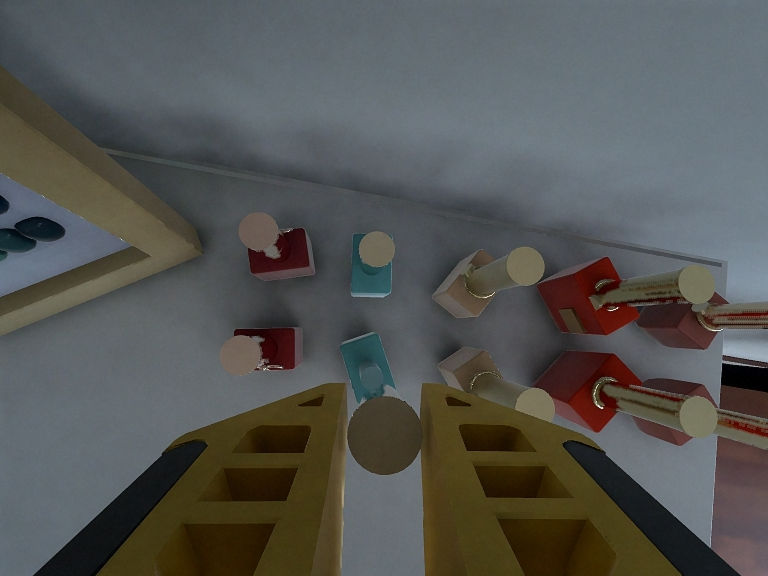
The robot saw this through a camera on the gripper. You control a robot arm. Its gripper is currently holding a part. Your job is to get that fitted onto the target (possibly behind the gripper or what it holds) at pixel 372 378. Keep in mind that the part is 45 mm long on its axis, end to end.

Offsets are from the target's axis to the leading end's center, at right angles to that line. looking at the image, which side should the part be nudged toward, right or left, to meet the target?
left
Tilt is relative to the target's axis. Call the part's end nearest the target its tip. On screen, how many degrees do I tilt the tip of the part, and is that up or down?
4°, up
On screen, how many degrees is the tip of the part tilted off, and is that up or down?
4°, down
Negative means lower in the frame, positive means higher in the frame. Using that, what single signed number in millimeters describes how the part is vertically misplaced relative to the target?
-3 mm
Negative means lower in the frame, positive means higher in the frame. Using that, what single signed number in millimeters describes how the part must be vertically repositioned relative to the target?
+3 mm
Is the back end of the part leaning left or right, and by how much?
Left, 3°
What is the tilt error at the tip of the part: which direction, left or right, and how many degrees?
Right, 3°
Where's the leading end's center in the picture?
(381, 404)
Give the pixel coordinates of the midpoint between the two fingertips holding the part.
(384, 396)
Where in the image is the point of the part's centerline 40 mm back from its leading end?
(384, 430)
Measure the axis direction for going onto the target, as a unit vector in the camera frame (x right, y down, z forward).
[-0.08, 0.10, 0.99]
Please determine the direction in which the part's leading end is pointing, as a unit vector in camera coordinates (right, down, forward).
[-0.02, 0.16, 0.99]
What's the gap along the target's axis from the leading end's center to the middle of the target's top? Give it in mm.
Can't tell exactly when looking along the axis: about 28 to 45 mm. A side view would help.
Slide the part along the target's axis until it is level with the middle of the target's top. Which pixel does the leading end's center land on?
(374, 386)
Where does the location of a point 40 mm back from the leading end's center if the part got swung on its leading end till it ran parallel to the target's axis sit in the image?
(396, 443)
